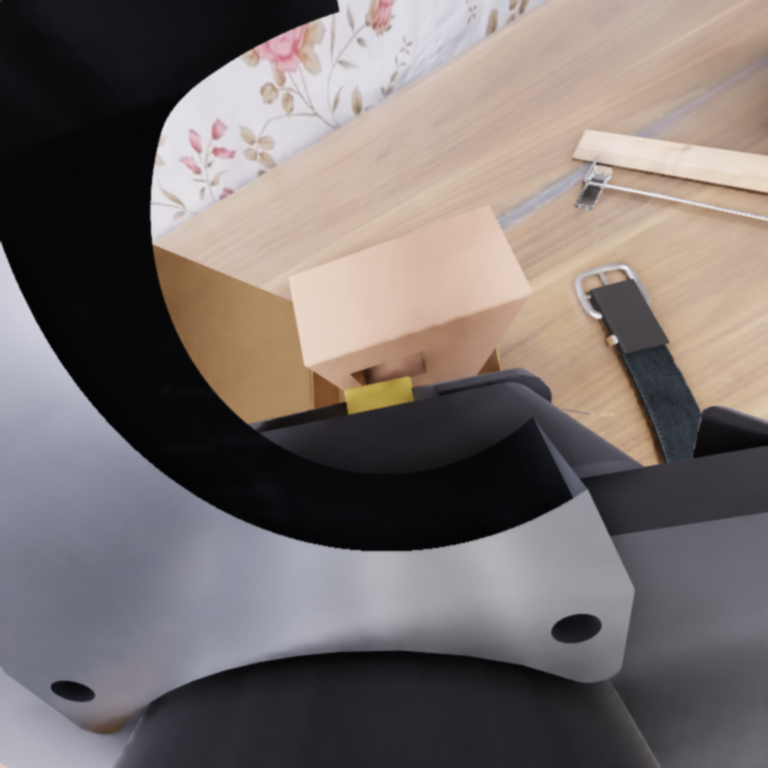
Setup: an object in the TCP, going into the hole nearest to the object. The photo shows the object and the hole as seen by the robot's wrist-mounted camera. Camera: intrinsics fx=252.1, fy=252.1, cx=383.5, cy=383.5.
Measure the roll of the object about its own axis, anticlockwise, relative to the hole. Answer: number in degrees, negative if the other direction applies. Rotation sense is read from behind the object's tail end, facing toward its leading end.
-3

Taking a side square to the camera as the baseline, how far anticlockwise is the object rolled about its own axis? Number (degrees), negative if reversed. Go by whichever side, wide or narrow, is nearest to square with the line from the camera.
5

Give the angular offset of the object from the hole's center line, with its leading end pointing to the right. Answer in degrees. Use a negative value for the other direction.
4

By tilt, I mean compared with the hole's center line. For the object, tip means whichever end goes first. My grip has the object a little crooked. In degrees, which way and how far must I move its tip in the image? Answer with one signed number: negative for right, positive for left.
4°

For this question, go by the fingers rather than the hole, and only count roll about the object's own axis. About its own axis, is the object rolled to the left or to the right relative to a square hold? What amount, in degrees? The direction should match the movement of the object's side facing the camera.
0°

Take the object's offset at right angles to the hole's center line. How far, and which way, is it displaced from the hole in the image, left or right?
7 mm left

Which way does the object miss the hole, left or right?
left

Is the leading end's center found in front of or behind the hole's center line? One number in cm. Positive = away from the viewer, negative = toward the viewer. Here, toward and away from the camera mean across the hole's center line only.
0.4

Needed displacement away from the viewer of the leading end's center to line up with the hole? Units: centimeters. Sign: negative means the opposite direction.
-0.4

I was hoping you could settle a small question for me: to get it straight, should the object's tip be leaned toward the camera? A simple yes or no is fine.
No

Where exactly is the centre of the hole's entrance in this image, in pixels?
(392, 373)

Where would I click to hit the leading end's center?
(380, 388)

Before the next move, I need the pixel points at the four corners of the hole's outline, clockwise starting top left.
(349, 373), (425, 350), (426, 372), (367, 390)

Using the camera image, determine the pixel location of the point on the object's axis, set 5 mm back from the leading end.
(382, 398)

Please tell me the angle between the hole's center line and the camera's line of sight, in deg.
72

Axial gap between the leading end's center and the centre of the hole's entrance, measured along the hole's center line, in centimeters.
0.5 cm

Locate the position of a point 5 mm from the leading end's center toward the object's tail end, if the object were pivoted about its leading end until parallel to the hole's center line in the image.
(383, 398)

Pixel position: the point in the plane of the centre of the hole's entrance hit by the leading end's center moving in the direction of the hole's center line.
(378, 379)
